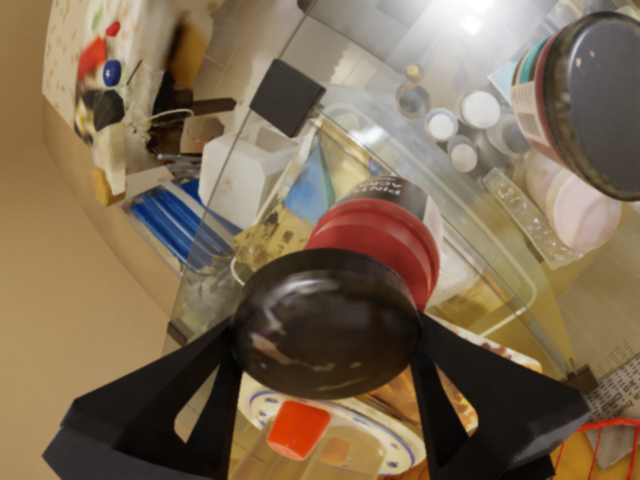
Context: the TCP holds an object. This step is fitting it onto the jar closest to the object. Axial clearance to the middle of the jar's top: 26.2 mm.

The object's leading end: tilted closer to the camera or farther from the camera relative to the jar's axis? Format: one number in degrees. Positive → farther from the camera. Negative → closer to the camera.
8

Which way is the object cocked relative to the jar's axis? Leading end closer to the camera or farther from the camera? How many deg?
Farther, 8°

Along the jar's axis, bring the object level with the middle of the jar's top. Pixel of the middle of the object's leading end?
x=347, y=287

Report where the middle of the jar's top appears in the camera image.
x=359, y=288

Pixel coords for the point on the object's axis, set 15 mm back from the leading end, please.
x=325, y=356

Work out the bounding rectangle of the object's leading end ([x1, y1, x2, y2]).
[235, 248, 413, 376]

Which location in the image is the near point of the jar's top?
x=389, y=233

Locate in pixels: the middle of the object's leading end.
x=325, y=326

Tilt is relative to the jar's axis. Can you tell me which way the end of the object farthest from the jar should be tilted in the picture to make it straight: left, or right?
Left

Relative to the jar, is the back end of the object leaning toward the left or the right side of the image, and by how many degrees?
Toward the right side, 22 degrees

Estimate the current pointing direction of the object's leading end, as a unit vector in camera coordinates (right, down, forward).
[0.00, -0.47, 0.88]

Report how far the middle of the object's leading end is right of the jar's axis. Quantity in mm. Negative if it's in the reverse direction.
-5

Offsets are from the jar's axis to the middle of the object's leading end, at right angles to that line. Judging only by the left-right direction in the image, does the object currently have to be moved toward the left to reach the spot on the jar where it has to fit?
No

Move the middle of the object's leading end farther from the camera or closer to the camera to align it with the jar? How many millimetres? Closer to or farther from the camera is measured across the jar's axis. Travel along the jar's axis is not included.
Closer, 3 mm

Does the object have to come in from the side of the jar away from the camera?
Yes

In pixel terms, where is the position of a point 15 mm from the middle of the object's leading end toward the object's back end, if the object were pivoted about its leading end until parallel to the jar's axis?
x=308, y=353
